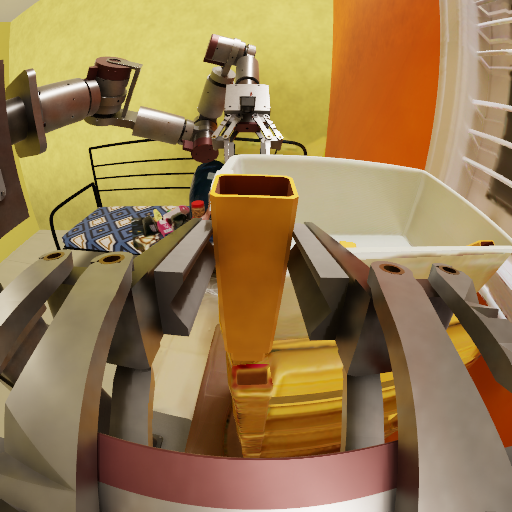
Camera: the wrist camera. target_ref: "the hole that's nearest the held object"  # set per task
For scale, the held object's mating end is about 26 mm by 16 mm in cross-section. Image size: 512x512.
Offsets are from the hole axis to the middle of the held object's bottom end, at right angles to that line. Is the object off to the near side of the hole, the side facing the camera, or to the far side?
far

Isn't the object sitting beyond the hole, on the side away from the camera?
Yes

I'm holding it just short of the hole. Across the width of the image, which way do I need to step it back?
To the right.

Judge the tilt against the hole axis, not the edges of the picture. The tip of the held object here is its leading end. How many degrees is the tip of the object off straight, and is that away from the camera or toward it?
7.2°, away from the camera

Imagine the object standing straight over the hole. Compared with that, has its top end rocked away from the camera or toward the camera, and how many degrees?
Toward the camera, 7.2 degrees.
